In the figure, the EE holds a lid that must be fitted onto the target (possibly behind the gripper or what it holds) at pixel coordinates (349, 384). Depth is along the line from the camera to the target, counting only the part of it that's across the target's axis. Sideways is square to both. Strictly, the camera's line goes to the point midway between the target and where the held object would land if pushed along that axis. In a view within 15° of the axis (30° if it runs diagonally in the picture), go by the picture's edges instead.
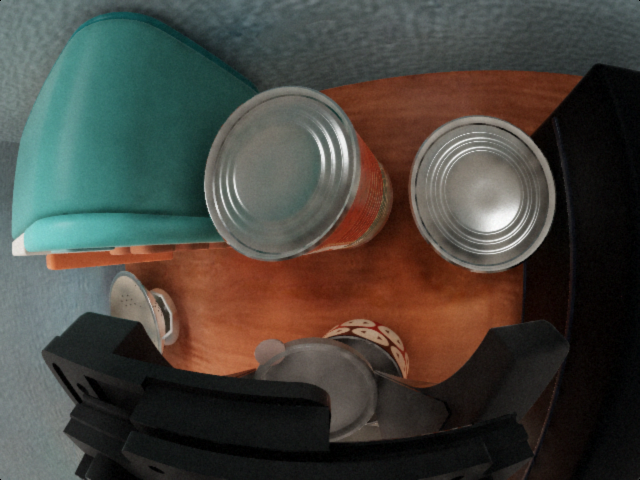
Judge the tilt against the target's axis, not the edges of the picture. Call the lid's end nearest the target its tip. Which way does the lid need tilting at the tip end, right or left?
Right

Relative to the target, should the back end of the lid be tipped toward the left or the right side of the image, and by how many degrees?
Toward the left side, 20 degrees

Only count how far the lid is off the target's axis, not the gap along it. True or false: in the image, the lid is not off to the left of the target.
False

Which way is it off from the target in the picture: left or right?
Left

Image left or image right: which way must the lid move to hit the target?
Image right
